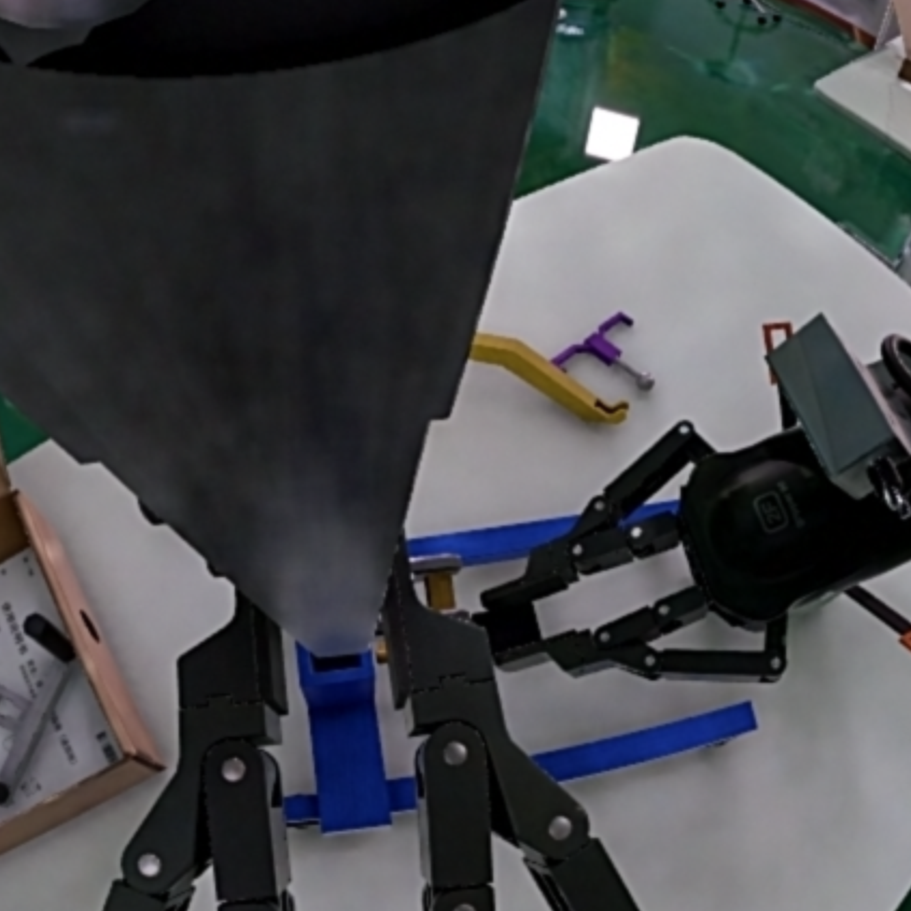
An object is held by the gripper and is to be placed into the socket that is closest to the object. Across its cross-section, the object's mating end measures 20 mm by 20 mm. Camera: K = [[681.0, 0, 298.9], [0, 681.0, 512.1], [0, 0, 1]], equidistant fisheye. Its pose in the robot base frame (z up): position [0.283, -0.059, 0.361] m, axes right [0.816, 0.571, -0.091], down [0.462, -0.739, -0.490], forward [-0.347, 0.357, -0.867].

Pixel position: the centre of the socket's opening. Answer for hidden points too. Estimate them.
(333, 646)
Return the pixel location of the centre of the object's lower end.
(339, 629)
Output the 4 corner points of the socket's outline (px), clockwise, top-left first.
(305, 626), (354, 620), (361, 667), (311, 673)
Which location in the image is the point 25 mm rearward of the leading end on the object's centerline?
(337, 622)
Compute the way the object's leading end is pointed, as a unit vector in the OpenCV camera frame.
[0.08, 0.26, 0.96]
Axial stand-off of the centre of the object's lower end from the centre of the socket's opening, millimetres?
Hard to tell from this far: about 10 to 40 mm. A closer look would help.
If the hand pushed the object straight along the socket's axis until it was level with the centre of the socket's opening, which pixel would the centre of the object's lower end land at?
(342, 656)
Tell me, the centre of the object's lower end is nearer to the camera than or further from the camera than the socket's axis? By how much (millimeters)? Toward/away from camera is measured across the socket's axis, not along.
nearer, 5.0 mm
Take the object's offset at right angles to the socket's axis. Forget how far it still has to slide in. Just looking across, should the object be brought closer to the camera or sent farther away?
farther away
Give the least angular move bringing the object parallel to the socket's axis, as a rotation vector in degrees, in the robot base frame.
[-11, -8, 0]
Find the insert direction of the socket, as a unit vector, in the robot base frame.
[0.00, 0.00, -1.00]
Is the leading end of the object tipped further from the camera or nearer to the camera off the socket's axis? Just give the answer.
further
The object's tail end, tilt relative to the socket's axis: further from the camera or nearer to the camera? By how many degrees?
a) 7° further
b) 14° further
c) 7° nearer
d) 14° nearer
d
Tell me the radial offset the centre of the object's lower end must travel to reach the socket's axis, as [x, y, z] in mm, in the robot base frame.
[-5.9, 1.6, 0.0]
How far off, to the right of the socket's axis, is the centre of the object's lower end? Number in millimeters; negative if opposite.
3.4
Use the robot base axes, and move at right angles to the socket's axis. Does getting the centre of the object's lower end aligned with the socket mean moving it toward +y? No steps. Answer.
yes
